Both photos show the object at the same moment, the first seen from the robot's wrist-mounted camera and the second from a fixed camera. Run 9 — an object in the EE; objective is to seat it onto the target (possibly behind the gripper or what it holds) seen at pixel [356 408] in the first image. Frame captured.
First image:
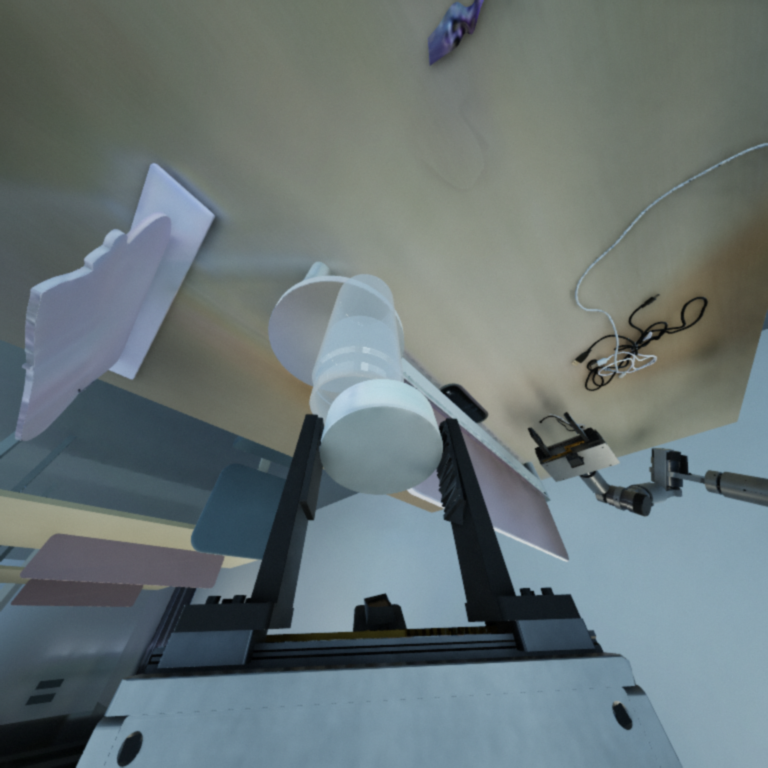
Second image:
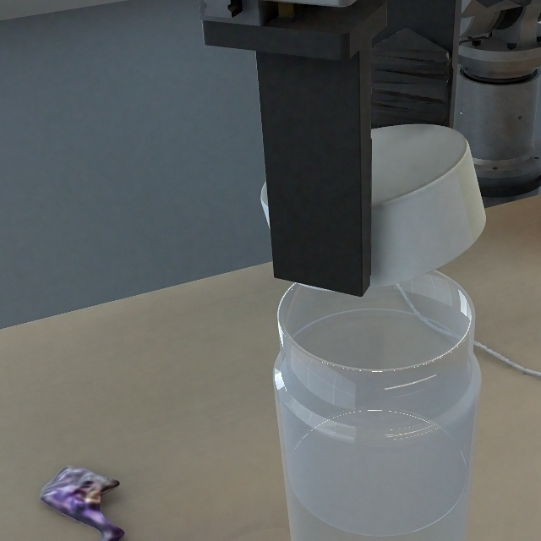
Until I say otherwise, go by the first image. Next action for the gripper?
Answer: Tilt the object's back end 15 degrees away from the camera, pivoting on its leading end. Move the object 16.9 mm left and 4.1 mm away from the camera. Then push it straight on.
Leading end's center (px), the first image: (380, 425)
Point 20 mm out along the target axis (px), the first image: (354, 432)
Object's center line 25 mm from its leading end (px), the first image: (382, 454)
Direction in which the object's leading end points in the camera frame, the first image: [-0.04, -0.50, 0.86]
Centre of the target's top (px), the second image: (375, 309)
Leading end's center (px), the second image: (381, 237)
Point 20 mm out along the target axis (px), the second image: (375, 258)
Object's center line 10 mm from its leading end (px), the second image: (374, 211)
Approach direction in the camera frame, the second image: [0.06, 0.84, 0.54]
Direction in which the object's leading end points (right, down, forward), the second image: [0.28, 0.86, 0.43]
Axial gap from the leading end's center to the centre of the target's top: 17.2 mm
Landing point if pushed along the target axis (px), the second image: (380, 280)
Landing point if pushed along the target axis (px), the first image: (380, 405)
